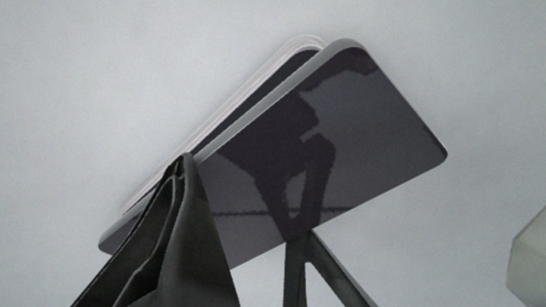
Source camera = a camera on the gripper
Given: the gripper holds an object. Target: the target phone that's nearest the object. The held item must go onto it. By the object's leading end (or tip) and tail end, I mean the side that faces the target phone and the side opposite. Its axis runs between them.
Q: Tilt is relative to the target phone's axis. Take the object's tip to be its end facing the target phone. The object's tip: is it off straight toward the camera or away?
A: Toward, by 4.7°.
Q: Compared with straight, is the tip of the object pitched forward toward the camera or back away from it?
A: The tip is pitched forward toward the camera.
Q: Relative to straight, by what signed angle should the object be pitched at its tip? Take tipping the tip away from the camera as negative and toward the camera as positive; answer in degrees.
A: -4.7°
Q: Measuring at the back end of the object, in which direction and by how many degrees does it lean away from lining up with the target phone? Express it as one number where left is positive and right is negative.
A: +1.6°
